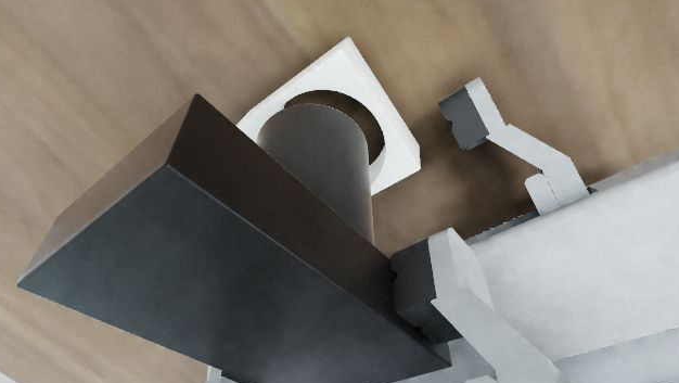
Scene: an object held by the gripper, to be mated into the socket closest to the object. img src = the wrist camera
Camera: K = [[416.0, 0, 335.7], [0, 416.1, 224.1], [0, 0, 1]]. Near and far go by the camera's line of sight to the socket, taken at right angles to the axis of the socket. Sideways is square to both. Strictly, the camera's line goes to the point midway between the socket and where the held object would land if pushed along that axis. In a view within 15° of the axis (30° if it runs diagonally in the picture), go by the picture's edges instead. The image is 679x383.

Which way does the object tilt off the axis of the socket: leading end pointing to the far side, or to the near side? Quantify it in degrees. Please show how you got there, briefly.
Leading end at [312, 151]
50 mm back along its center line: [302, 281]
If it were straight, that would be at [270, 245]
The difference has a component of 26.9 px to the far side
At about 3.16 px/mm, that's 26.9 / 3.16 = 8.5 mm
Its rear end leans asin(8.5 / 50) = 10° that way, so its leading end points to the near side
Final answer: Near side, 10°

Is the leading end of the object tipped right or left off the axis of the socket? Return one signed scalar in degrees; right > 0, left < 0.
-12

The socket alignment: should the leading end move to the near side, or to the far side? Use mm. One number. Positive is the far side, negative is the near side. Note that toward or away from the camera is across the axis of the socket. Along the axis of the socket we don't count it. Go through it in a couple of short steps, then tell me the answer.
Leading end at [312, 151], socket at [325, 149]
Gap along the axis ≈ 9.3 mm
Pushed straight in, it lands at [317, 140]
Its miss has a component of 4.9 px to the near side
Scale that way ≈ 2.65 px/mm
Offset = 4.9 / 2.65 = 1.8 mm
Final answer: 1.8
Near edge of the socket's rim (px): [349, 95]
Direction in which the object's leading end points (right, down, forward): [0.01, -0.75, 0.66]
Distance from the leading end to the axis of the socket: 4.3 mm
